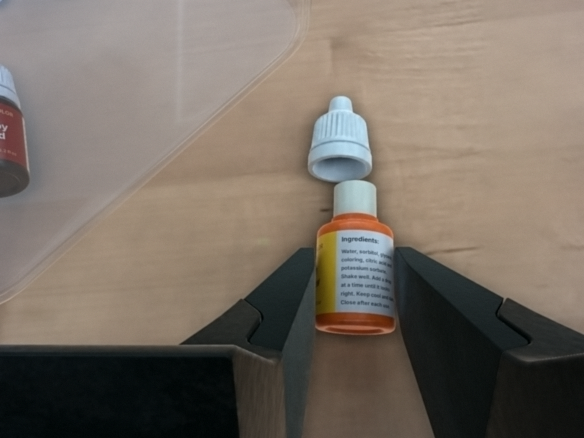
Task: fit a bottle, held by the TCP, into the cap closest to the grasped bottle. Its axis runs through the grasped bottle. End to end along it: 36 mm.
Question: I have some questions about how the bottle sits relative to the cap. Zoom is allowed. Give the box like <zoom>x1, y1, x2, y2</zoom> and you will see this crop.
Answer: <zoom>260, 140, 480, 360</zoom>
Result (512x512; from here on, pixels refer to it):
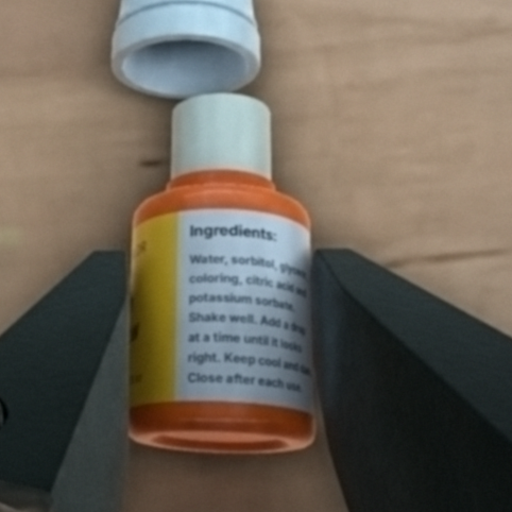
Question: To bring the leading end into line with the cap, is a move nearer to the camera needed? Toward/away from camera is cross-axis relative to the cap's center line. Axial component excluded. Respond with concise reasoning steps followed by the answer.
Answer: Leading end at [220, 114], cap at [185, 68]
Gap along the axis ≈ 6.5 mm
Pushed straight in, it lands at [221, 61]
Its miss has a component of 6.8 px nearer to the camera
Scale that way ≈ 3.85 px/mm
Offset = 6.8 / 3.85 = 1.8 mm
So: no
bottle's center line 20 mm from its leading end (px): [220, 287]
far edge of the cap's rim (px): [185, 94]
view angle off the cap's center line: 64°
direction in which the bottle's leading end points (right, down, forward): [0.05, -0.94, 0.35]
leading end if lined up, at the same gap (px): [184, 120]
